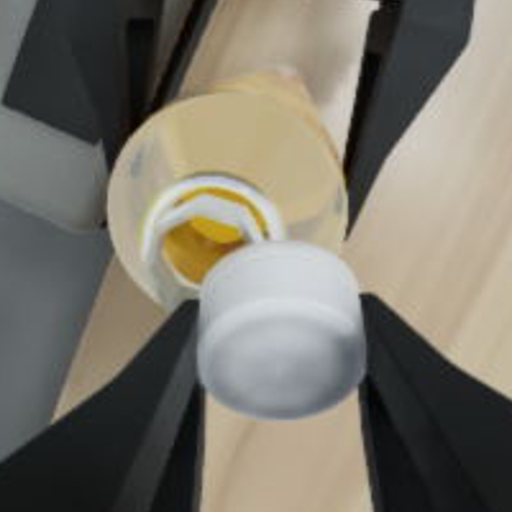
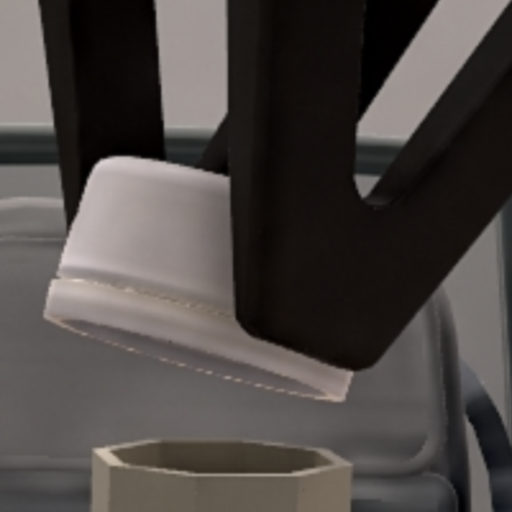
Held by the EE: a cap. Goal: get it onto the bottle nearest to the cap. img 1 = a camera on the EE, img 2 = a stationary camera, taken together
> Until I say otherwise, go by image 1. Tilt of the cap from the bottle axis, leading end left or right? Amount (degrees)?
Left, 6°
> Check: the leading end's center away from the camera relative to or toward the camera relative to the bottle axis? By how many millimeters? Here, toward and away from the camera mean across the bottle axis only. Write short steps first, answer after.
Image 1: leading end at [279, 307], bottle at [203, 267]
Image 2: leading end at [194, 358], bottle at [221, 456]
Let g be the gap along the axis, d the offset away from image 1's camera, and s the offset to the right in image 1
s ≈ 15.5 mm
In image 1 it looks 1.7 mm out along the axis: 0.35 g + 0.92 d - 0.17 s = 1.7
In image 2 it looks 9.4 mm out along the axis: 0.99 g + 0.05 d + 0.14 s = 9.4
Solving: g = 7.2 mm, d = 2.0 mm
=> Away, 2.0 mm
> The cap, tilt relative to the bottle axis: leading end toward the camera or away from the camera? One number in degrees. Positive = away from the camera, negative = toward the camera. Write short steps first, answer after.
Leading end at [279, 307]
10 mm back along its center line: [281, 344]
If it were straight, that would be at [278, 330]
The difference has a component of 15.2 px away from the camera
At about 5.34 px/mm, that's 15.2 / 5.34 = 2.8 mm
Its rear end leans asin(2.8 / 10) = 16° that way, so its leading end points toward the camera
=> -16
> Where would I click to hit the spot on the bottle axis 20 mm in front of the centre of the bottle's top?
[187, 307]
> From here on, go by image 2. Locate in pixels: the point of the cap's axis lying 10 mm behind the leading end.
[222, 258]
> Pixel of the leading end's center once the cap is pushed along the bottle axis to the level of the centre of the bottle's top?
[192, 432]
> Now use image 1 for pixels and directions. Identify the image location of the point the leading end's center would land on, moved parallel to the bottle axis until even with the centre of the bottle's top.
[280, 293]
